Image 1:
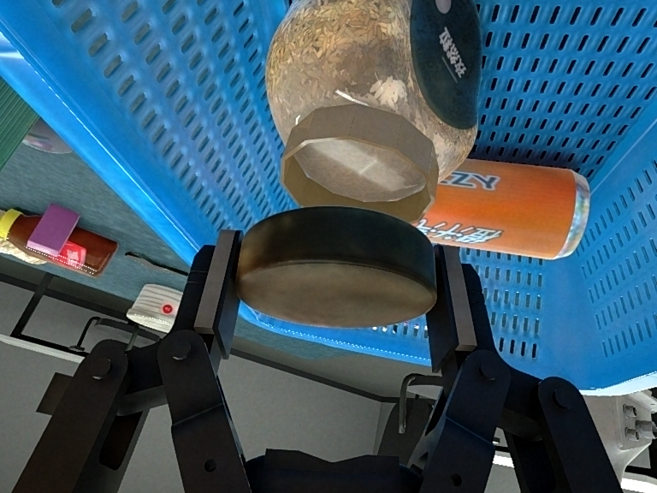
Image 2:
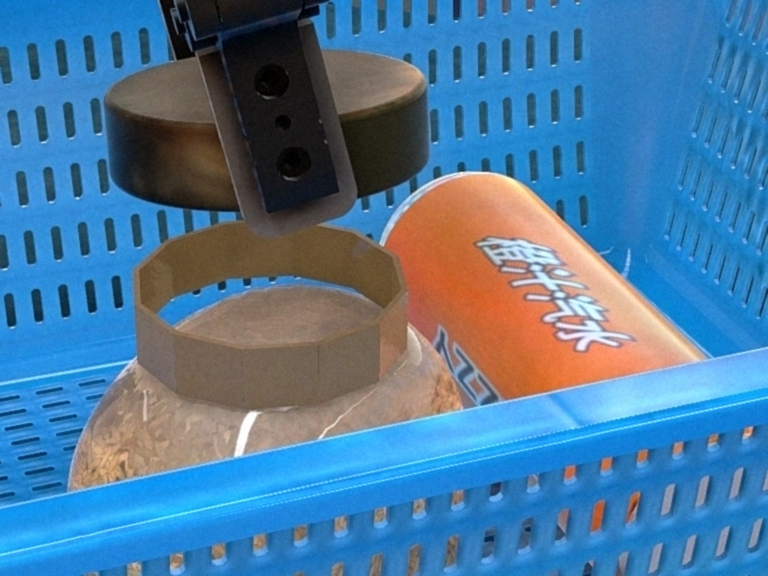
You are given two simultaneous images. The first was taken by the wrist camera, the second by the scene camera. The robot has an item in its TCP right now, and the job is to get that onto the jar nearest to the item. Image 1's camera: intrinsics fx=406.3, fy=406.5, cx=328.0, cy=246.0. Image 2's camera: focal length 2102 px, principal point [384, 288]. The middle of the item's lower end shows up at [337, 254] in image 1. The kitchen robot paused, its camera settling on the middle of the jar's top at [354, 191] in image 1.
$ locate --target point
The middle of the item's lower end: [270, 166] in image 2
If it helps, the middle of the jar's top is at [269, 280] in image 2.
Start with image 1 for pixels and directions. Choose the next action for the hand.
Tilt the item's tail end 10° to the left, pivoting on its leading end. Then guide it straight on.
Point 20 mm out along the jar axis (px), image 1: [343, 237]
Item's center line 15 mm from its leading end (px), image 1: [335, 295]
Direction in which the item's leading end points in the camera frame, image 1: [0.06, -0.89, 0.44]
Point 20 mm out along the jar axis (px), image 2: [267, 194]
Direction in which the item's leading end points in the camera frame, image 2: [0.04, 0.94, 0.33]
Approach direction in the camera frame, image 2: [-0.01, 0.88, 0.48]
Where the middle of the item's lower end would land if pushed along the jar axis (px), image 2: [272, 281]
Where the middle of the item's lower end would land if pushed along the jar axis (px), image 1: [352, 191]
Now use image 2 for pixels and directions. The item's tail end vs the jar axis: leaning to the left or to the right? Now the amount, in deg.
Left, 2°
